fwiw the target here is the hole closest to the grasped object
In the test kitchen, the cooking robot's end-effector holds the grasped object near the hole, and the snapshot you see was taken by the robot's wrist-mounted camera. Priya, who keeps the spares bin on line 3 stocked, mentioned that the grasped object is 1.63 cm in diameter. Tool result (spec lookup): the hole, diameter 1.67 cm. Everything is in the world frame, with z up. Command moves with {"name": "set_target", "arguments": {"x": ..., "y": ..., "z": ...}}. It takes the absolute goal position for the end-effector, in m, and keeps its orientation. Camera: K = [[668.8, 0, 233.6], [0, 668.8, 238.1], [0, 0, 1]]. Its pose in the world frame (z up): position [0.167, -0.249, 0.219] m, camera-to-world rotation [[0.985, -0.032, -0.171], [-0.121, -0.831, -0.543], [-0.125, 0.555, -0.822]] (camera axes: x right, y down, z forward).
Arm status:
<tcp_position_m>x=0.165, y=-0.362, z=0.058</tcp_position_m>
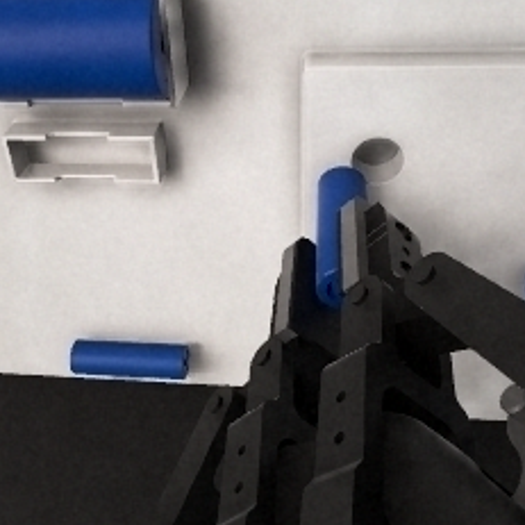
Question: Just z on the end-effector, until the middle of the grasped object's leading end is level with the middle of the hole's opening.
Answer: {"name": "set_target", "arguments": {"x": 0.165, "y": -0.362, "z": 0.055}}
